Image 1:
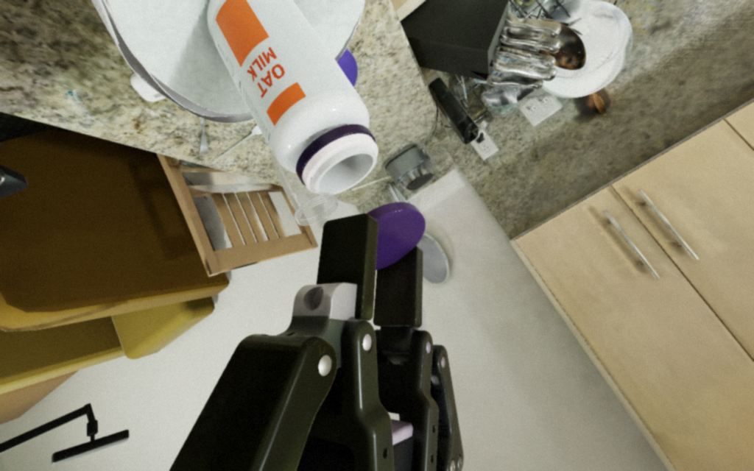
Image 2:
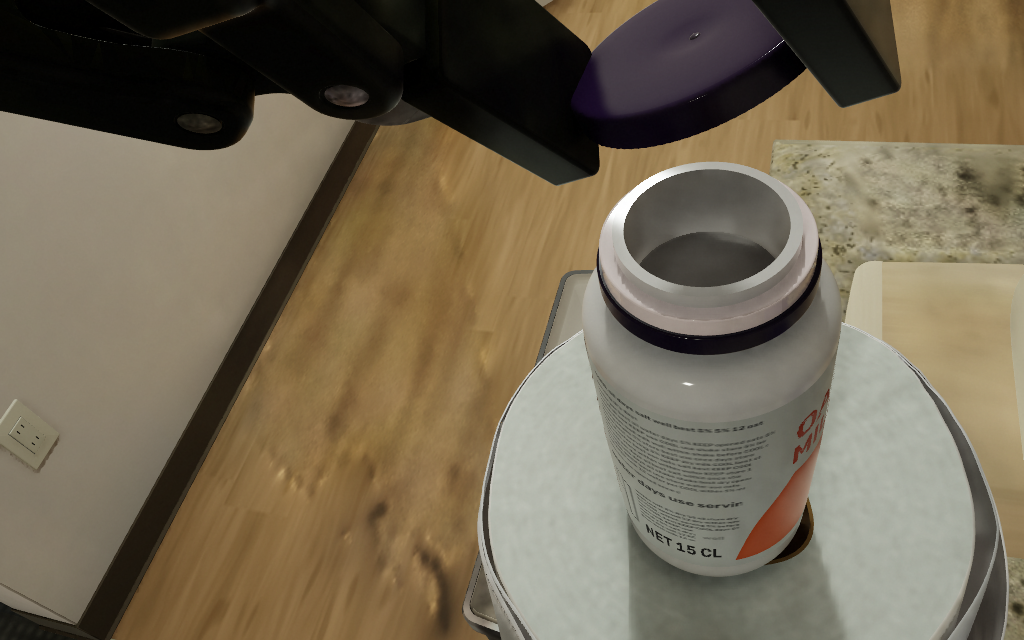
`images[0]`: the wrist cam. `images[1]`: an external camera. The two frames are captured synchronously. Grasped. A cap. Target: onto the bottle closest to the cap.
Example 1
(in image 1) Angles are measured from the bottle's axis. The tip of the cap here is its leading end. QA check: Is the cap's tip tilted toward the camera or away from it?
The tip is tilted 23° away from the camera.

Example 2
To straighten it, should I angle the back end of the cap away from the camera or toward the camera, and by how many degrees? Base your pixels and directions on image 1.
Away from the camera, 23 degrees

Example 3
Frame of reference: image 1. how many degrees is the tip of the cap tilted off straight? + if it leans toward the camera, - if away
-23°
